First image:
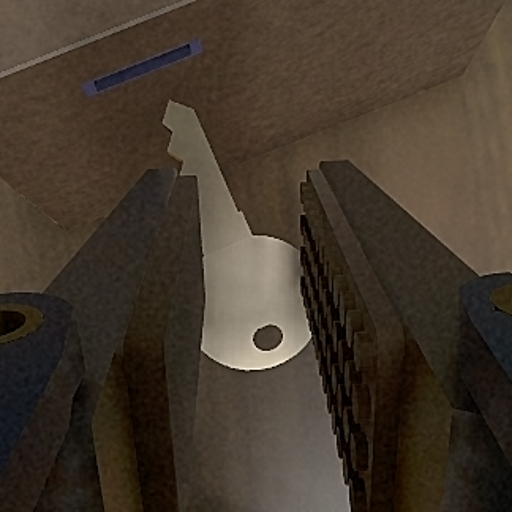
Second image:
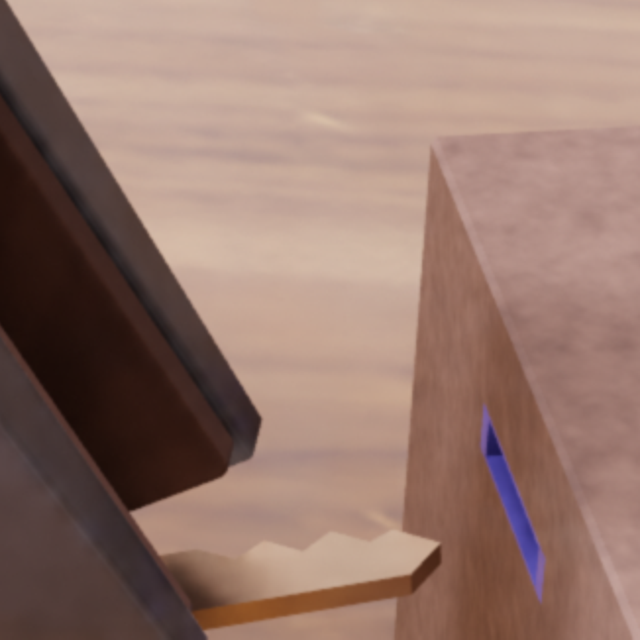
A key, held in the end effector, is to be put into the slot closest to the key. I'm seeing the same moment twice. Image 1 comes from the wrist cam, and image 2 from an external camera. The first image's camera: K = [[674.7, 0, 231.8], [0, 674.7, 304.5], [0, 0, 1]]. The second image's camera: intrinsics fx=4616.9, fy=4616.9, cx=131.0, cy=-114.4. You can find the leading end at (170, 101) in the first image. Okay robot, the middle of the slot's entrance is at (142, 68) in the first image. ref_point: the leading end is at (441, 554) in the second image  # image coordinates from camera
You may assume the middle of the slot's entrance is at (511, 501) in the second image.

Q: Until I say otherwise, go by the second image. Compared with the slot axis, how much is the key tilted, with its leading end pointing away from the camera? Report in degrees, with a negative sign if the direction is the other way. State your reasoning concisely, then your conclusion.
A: If it were straight, the key would be seen about 78° from end-on
It's seen about 81° from end-on
Its tail end leans 81 - 78 = 3° further from the camera, so its leading end points nearer to the camera
Answer: -3

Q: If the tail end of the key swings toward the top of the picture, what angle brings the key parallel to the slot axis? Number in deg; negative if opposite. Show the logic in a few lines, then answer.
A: Leading end at (441, 554)
10 mm back along its center line: (308, 575)
If it were straight, that would be at (308, 563)
The difference has a component of 11.8 px toward the bottom of the picture
At about 13.79 px/mm, that's 11.8 / 13.79 = 0.9 mm
Its tail end leans asin(0.9 / 10) = 5° that way, so its leading end points toward the top of the picture
Answer: 5

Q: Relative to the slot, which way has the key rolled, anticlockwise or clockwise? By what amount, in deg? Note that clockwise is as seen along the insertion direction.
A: Clockwise, 1°

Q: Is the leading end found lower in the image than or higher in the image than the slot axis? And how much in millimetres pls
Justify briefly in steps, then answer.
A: Leading end at (441, 554), slot at (511, 501)
Gap along the axis ≈ 5.6 mm
Pushed straight in, it lands at (516, 549)
Its miss has a component of 48.6 px toward the bottom of the picture
Scale that way ≈ 13.68 px/mm
Offset = 48.6 / 13.68 = 3.6 mm
Answer: Lower, 3.6 mm
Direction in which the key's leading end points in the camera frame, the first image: [-0.37, -0.93, 0.06]
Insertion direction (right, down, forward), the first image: [-0.36, -0.92, 0.16]
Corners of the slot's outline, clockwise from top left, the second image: (488, 419), (539, 548), (535, 585), (485, 456)
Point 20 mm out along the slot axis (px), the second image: (245, 518)
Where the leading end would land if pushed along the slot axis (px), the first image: (159, 71)
